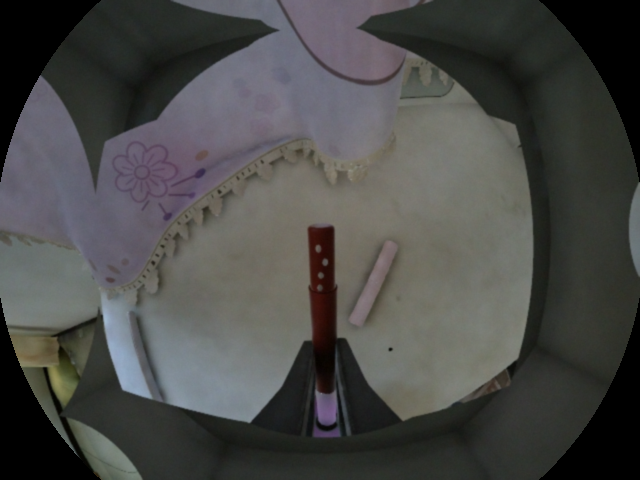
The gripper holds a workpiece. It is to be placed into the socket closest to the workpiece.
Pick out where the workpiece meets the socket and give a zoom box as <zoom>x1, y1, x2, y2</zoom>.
<zoom>270, 370, 370, 470</zoom>
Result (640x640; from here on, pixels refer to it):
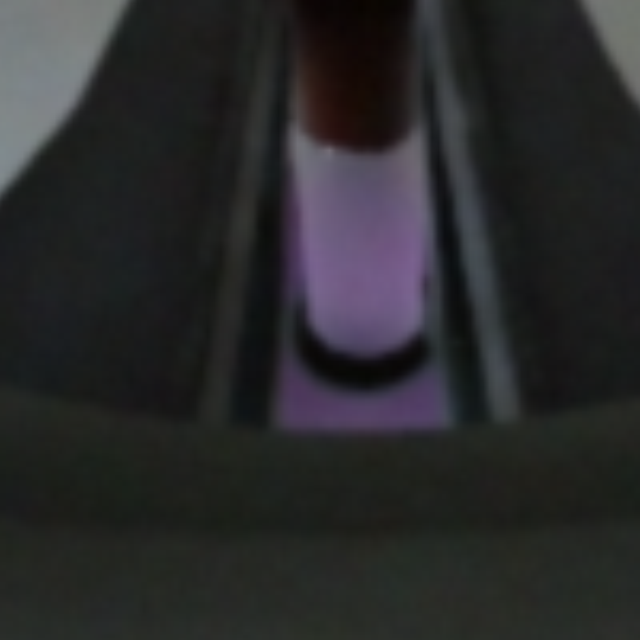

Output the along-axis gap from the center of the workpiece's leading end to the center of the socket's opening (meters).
0.0002 m

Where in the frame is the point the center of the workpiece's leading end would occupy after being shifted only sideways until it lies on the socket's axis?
(364, 329)

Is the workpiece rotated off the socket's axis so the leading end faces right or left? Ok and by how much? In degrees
left, 1°

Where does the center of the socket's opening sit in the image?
(364, 330)

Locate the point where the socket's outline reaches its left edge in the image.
(291, 333)

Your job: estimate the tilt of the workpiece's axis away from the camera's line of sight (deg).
28°

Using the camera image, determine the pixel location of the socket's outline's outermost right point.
(437, 325)

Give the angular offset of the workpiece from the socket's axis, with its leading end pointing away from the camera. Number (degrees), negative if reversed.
-1

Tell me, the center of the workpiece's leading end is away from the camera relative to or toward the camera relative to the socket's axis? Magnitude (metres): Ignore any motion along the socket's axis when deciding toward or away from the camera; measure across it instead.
away, 0.0020 m

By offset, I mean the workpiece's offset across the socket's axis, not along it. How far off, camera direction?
2.0 mm too far from the camera.

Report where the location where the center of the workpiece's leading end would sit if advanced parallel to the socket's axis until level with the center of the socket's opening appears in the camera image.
(365, 314)

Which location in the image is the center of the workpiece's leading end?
(365, 313)
